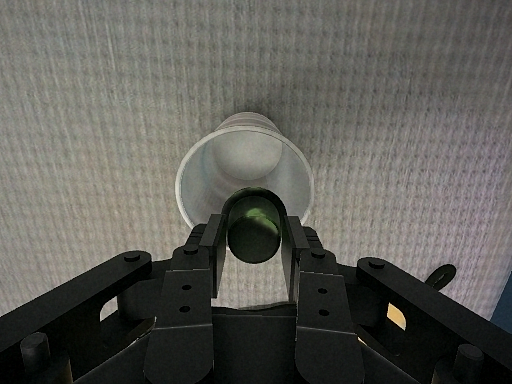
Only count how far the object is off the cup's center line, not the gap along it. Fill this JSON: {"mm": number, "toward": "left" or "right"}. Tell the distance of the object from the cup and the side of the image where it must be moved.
{"mm": 4.8, "toward": "left"}

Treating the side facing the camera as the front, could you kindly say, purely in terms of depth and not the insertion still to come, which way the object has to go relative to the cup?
Toward the front

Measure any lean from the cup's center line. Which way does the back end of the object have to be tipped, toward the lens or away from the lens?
Away from the lens

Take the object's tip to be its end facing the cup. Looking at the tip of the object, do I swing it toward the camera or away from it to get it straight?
Toward

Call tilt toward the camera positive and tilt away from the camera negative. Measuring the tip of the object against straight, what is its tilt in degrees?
-10°
